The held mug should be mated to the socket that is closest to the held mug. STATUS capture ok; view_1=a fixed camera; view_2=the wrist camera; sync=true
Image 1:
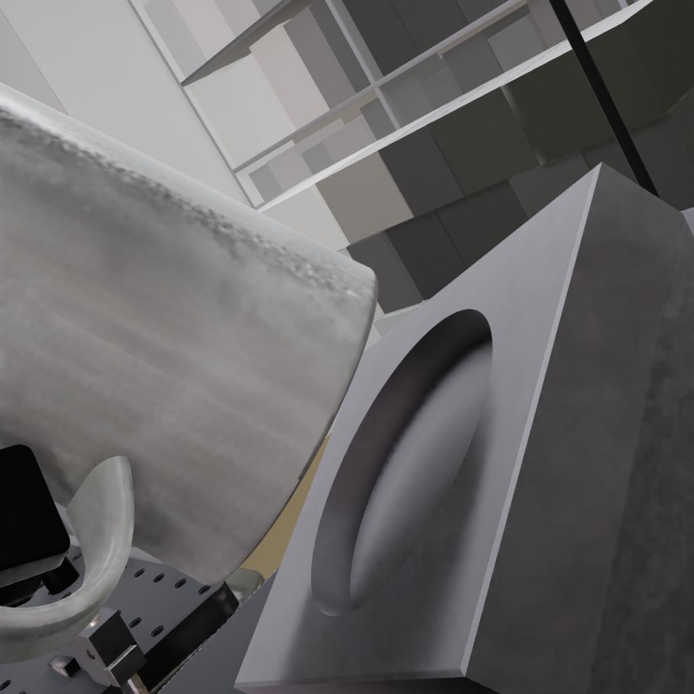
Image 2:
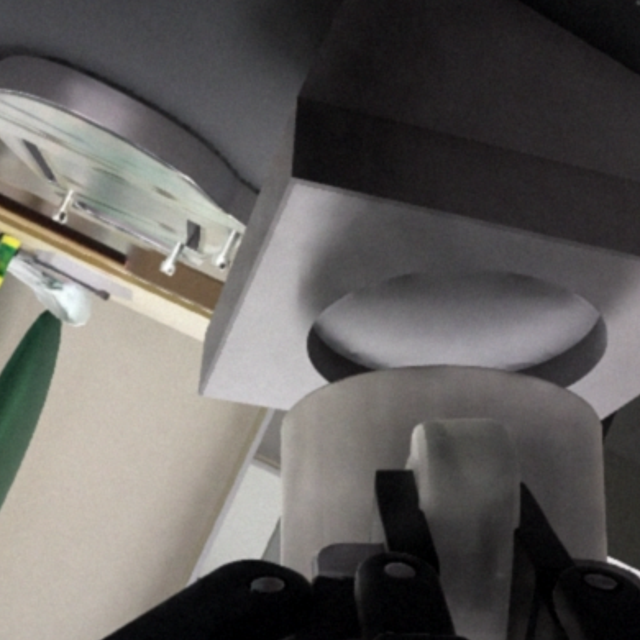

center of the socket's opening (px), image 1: (394,455)
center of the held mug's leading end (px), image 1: (288,422)
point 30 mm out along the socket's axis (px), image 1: (295,404)
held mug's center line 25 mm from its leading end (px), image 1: (196,374)
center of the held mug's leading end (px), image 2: (437,433)
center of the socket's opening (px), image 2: (453,351)
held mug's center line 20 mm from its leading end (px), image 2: (438,505)
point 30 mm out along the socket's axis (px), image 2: (456,445)
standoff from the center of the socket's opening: 32.1 mm
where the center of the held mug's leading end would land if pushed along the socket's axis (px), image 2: (435,330)
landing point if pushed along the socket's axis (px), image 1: (400,480)
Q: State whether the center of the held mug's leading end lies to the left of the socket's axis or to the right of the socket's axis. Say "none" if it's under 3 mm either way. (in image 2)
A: left
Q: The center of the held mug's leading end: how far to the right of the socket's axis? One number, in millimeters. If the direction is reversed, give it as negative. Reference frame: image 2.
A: -5.1
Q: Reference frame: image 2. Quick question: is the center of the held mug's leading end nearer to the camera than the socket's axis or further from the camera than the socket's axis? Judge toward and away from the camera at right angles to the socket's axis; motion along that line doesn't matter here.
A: nearer
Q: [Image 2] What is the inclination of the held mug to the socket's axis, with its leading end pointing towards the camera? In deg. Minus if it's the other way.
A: 1
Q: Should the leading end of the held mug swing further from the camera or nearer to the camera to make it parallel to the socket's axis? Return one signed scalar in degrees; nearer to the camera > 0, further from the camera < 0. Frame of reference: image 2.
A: -1
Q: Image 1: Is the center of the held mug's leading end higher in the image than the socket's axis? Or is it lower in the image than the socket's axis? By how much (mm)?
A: 5.0 mm lower
